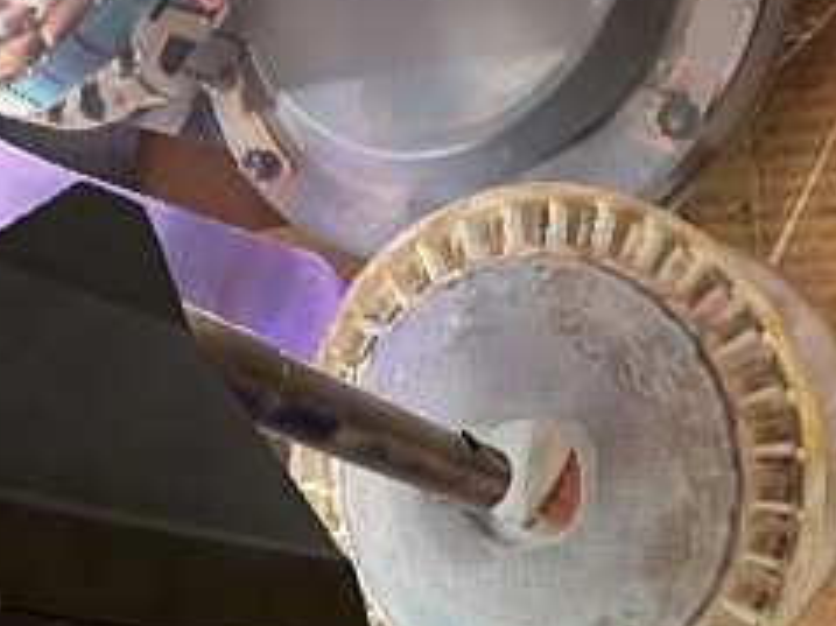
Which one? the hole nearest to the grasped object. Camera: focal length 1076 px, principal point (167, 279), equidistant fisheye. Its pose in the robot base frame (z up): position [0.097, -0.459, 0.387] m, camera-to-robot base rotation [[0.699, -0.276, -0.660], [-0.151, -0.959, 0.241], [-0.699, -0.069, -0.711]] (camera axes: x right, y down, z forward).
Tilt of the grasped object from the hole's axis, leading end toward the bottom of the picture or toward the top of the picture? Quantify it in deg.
19° down
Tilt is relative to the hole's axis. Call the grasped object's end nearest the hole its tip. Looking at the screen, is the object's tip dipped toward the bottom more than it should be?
Yes
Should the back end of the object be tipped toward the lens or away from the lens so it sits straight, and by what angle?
Toward the lens, 5°
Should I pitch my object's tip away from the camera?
Yes.
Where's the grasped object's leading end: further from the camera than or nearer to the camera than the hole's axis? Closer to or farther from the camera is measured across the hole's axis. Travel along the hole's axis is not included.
Further
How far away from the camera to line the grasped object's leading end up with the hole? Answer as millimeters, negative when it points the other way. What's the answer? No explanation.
-7
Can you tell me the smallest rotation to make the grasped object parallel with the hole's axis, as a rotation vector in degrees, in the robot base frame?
[19, 5, 0]
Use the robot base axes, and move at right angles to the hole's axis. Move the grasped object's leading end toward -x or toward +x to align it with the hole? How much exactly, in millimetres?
7 mm +x
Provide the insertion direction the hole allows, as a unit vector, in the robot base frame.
[0.00, 0.00, -1.00]
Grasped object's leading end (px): (486, 479)
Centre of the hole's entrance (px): (523, 483)
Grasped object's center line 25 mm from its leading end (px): (413, 450)
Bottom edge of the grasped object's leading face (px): (485, 511)
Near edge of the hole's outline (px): (581, 471)
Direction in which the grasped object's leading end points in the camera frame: [0.77, 0.36, 0.53]
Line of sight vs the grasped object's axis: 38°
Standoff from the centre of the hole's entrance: 4 mm
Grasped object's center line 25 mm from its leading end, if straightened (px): (426, 490)
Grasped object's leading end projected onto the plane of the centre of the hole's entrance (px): (494, 478)
